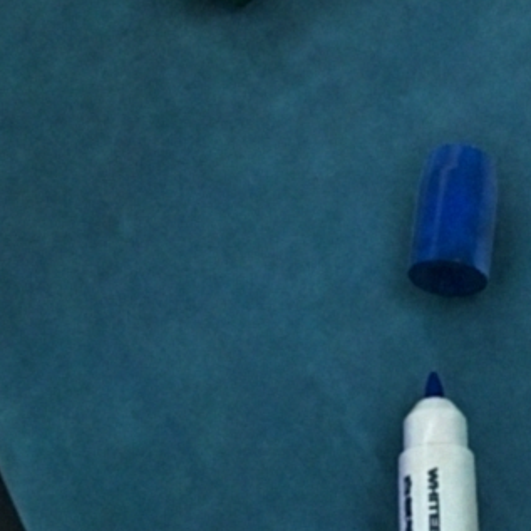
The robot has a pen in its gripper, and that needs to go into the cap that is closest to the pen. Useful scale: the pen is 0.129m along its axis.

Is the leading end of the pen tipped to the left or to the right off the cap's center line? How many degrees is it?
7° left
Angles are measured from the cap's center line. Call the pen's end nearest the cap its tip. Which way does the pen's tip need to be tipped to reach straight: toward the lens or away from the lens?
Toward the lens, by 15°.
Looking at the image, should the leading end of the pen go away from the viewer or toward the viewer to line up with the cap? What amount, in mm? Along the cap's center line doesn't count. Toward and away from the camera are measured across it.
8 mm away
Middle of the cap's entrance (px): [447, 280]
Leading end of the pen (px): [433, 374]
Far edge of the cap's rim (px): [446, 292]
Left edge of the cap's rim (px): [418, 276]
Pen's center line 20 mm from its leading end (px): [436, 457]
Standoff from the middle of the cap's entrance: 26 mm
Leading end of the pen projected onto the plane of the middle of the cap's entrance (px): [445, 263]
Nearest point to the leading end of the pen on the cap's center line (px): [435, 385]
